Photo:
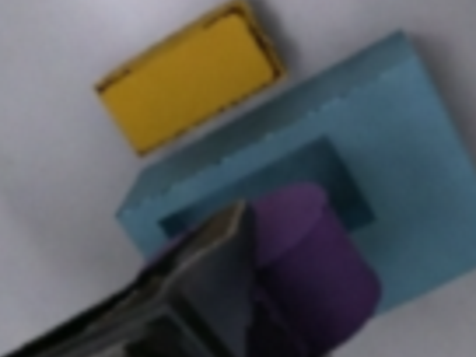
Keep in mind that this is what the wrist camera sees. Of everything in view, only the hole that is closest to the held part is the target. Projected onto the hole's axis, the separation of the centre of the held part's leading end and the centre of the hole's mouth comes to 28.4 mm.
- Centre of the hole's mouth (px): [265, 221]
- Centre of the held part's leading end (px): [264, 247]
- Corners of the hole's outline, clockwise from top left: [156, 221], [326, 133], [377, 219], [211, 297]
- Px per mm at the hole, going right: 2.9
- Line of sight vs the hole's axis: 28°
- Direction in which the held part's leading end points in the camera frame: [0.15, -0.40, 0.90]
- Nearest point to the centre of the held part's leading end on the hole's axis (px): [259, 264]
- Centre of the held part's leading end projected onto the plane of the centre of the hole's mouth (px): [269, 205]
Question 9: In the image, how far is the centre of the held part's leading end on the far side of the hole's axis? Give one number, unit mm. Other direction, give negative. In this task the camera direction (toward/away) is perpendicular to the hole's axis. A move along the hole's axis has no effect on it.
-6.3
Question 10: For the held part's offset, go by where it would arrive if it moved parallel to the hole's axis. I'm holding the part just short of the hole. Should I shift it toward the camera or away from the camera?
I should shift it away from the camera.
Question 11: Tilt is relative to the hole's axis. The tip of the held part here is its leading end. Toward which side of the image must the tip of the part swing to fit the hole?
Left
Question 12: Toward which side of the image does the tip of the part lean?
Right
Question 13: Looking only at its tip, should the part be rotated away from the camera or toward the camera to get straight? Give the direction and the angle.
Away from the camera, 6°
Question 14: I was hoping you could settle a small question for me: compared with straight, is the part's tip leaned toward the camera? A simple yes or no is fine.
Yes
